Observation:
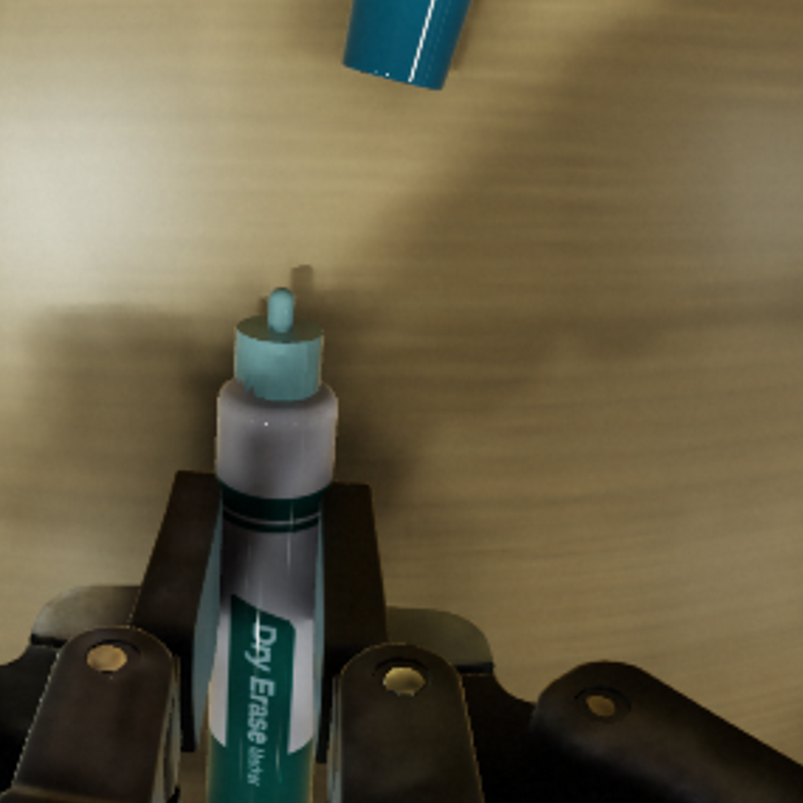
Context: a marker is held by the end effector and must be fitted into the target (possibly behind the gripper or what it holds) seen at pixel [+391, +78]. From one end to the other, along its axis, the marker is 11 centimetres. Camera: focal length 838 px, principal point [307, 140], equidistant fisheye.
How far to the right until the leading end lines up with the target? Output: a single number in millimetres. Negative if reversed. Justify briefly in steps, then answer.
Leading end at [282, 287], target at [391, 78]
Gap along the axis ≈ 30.0 mm
Pushed straight in, it lands at [338, 65]
Its miss has a component of 54.7 px to the left
Scale that way ≈ 7.96 px/mm
Offset = 54.7 / 7.96 = 6.9 mm
Final answer: 6.9
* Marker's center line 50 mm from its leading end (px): [267, 595]
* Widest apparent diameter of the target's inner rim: 93 px
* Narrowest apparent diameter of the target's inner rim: 2 px
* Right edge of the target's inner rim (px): [436, 90]
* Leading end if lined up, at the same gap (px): [332, 303]
